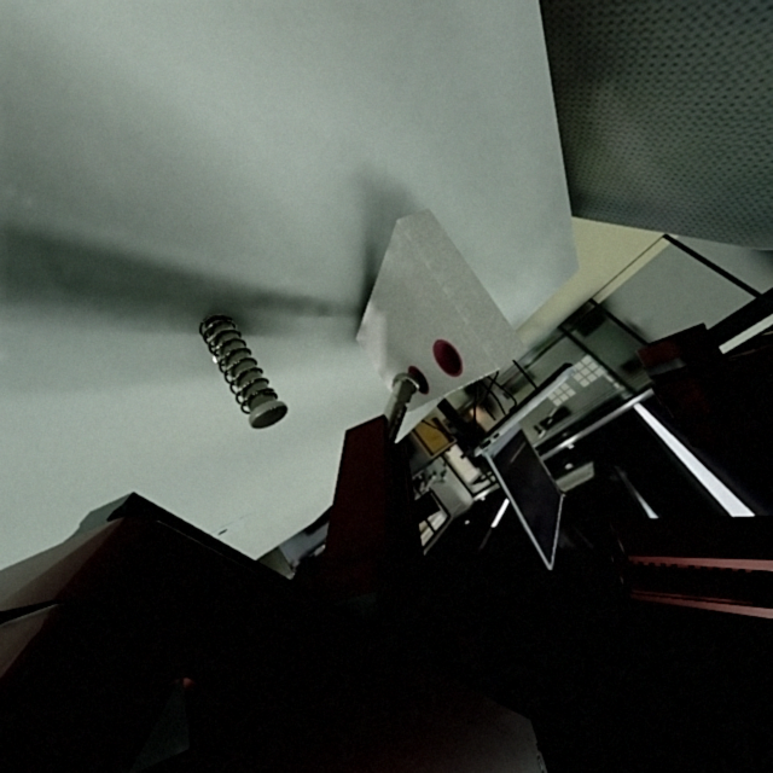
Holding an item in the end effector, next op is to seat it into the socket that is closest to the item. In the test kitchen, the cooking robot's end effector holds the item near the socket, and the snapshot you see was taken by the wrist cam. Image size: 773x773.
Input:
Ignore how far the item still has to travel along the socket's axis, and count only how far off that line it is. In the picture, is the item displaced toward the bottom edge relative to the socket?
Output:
No
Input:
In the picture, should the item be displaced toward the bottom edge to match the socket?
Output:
Yes
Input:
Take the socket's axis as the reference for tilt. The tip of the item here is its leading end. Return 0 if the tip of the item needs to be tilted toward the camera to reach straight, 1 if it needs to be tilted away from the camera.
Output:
0
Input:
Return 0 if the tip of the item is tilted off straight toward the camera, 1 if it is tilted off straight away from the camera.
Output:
1
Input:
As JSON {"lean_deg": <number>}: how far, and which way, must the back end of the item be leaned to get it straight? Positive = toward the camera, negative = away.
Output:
{"lean_deg": -26.5}
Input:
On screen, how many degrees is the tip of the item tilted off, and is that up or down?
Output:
25.4°, up
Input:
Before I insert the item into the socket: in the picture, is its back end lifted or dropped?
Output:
Dropped
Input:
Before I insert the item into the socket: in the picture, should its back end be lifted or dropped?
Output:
Lifted
